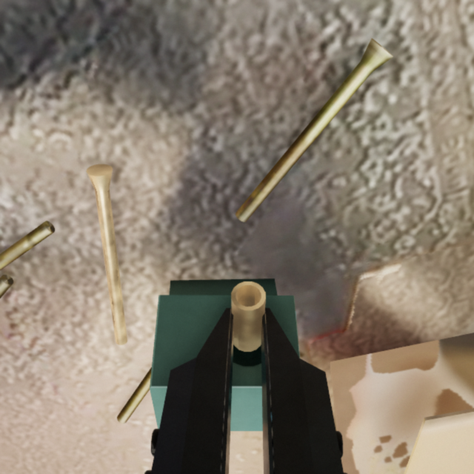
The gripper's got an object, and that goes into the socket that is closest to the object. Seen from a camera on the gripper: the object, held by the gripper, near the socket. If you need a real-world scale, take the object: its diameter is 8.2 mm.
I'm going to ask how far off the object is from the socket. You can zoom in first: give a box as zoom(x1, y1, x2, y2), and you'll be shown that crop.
zoom(180, 270, 310, 400)
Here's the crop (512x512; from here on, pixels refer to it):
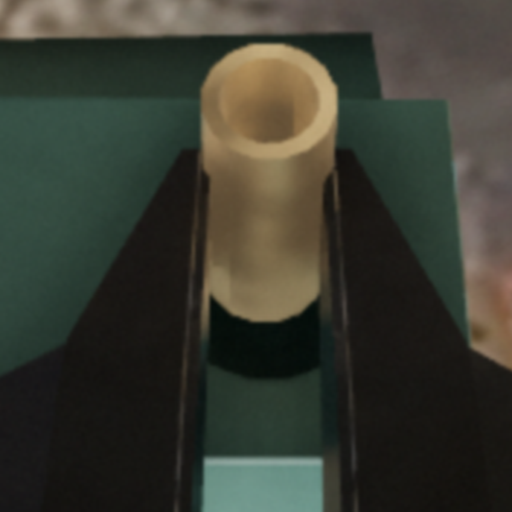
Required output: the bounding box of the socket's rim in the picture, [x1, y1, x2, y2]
[167, 203, 366, 378]
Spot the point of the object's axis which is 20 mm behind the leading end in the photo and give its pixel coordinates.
(269, 106)
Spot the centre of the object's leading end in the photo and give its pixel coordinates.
(264, 266)
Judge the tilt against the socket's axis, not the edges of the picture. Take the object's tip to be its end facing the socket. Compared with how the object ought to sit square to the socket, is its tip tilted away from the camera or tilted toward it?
Away from the camera
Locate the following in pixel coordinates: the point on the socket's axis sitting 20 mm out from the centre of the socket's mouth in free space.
(277, 121)
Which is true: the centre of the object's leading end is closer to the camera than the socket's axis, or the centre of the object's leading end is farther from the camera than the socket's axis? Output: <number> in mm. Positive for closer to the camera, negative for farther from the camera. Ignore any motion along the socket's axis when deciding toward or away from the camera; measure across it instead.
0
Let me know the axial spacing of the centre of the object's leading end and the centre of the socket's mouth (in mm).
3 mm
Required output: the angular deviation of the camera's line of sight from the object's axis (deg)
28.8 degrees
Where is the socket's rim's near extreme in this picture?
(260, 380)
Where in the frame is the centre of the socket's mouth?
(266, 288)
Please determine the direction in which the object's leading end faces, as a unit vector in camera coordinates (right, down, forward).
[0.00, 0.63, 0.78]
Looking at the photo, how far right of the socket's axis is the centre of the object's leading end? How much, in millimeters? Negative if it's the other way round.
0
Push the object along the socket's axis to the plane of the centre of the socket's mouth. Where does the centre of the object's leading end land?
(263, 287)
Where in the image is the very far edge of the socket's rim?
(272, 202)
